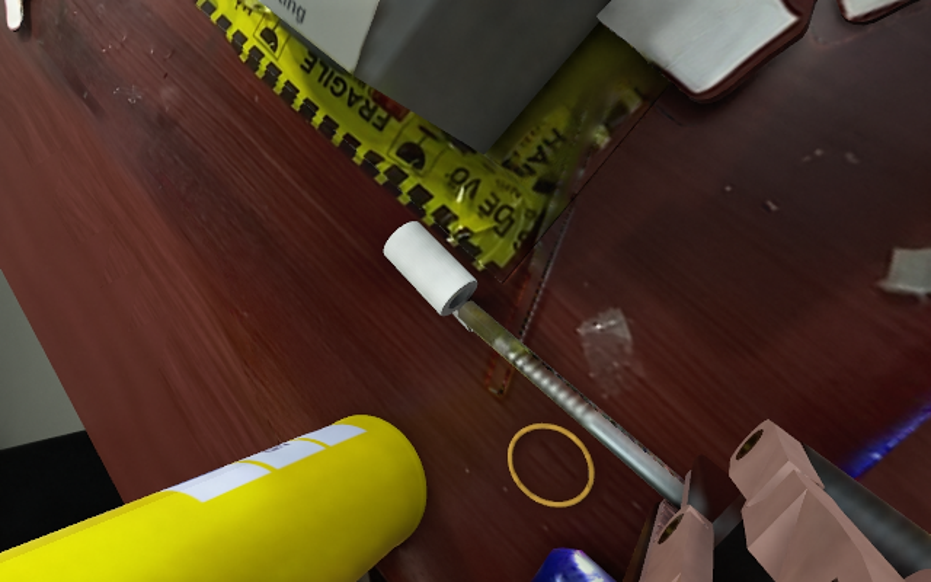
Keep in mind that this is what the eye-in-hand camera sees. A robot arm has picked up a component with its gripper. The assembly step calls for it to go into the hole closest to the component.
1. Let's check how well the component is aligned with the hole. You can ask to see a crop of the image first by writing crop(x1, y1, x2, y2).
crop(430, 260, 580, 410)
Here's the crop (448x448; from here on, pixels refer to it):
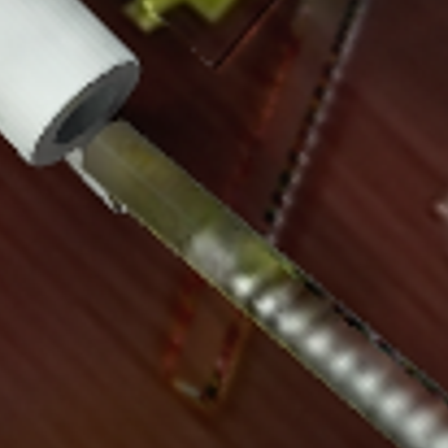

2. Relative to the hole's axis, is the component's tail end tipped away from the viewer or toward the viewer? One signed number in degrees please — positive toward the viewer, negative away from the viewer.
6

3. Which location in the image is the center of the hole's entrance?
(86, 114)

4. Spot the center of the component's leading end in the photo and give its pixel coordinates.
(103, 145)

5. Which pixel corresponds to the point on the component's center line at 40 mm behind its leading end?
(380, 380)

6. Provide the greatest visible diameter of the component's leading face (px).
65 px

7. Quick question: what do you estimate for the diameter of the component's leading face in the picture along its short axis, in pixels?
24 px

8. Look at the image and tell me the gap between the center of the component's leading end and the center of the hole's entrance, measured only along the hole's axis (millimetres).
4.0 mm

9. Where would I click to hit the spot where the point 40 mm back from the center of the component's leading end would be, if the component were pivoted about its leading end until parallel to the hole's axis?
(357, 410)
